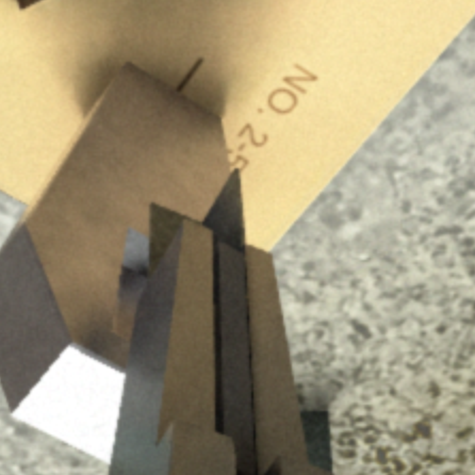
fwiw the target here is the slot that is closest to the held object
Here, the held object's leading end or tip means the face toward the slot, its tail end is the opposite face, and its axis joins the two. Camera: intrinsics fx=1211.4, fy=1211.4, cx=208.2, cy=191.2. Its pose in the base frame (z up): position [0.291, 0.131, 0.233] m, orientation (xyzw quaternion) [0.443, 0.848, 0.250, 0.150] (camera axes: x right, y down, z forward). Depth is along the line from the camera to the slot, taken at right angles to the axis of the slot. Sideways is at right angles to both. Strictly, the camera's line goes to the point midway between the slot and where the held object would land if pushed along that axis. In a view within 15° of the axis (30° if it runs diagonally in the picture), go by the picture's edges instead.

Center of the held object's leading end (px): (177, 263)
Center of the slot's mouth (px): (150, 292)
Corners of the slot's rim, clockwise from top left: (128, 226), (184, 258), (174, 365), (111, 331)
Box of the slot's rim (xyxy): [111, 226, 184, 365]
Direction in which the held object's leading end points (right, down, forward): [-0.45, 0.76, 0.47]
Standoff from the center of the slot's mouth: 11.5 mm
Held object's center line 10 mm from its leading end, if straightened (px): (216, 218)
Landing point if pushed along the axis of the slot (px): (135, 313)
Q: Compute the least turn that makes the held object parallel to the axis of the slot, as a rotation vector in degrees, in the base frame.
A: [0, 3, -8]
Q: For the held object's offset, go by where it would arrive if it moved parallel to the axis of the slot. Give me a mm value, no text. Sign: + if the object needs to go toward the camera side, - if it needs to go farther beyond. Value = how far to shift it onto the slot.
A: -6.9
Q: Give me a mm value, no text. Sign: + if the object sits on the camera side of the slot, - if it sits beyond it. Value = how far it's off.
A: 6.9
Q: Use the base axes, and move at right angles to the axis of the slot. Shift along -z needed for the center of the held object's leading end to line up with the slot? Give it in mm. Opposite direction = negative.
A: 6.5
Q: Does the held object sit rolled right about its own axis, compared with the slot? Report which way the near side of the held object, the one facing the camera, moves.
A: Yes
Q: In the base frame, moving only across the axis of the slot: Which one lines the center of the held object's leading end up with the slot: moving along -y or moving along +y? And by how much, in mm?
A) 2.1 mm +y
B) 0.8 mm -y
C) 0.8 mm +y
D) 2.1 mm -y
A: A
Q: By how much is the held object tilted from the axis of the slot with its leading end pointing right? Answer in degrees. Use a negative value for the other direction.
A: 8
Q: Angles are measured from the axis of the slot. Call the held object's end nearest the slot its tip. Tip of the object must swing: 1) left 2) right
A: 1
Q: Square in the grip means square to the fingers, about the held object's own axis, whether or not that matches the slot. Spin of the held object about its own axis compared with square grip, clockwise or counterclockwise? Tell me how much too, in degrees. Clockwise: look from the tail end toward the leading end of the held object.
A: Counterclockwise, 1 degree
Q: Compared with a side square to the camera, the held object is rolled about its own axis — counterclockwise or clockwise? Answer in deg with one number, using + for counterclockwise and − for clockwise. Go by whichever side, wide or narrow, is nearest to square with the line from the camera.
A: 18
